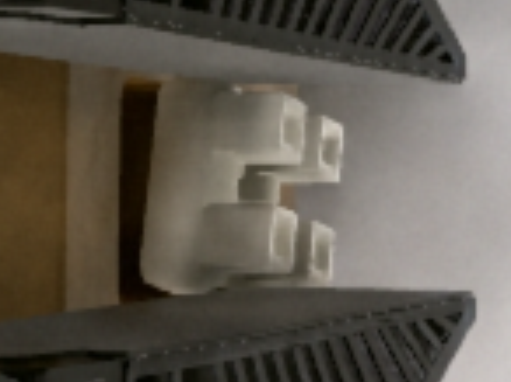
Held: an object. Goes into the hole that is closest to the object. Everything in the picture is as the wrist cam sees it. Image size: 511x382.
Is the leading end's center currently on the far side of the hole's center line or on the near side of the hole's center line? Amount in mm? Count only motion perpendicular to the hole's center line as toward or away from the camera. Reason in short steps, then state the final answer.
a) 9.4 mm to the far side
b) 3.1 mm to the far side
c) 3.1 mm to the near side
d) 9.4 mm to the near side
Leading end at (180, 193), hole at (154, 194)
Gap along the axis ≈ 3.8 mm
Pushed straight in, it lands at (144, 193)
Its miss has a component of 10.5 px to the near side
Scale that way ≈ 3.4 px/mm
Offset = 10.5 / 3.4 = 3.1 mm
So: c
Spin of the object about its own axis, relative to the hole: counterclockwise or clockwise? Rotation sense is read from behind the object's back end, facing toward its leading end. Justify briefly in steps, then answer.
Across its leading end, its midline runs from (170, 294) to (191, 94)
Matched to the hole, that would run from (180, 295) to (181, 91)
So it's rolled about 12° clockwise
So: clockwise
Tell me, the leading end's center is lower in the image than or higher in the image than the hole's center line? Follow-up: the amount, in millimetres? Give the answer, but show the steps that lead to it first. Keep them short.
Leading end at (180, 193), hole at (154, 194)
Gap along the axis ≈ 3.8 mm
Pushed straight in, it lands at (144, 193)
Its miss has a component of 1.4 px toward the top of the picture
Scale that way ≈ 9.12 px/mm
Offset = 1.4 / 9.12 = 0.2 mm
So: higher, 0.2 mm
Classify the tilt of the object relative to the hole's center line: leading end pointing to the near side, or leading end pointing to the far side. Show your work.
If it were straight, the object would be seen about 71° from end-on
It's seen about 64° from end-on
Its back end leans 71 - 64 = 7° to the near side, so its leading end points to the far side
So: far side
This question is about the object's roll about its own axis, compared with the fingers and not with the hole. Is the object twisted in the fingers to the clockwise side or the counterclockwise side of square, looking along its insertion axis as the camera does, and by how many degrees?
the clockwise side, 11 degrees
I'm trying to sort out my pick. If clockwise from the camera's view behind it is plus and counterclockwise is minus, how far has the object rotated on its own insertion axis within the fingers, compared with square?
11°
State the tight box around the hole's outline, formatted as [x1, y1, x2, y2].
[117, 75, 188, 316]
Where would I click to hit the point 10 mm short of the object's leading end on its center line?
(271, 192)
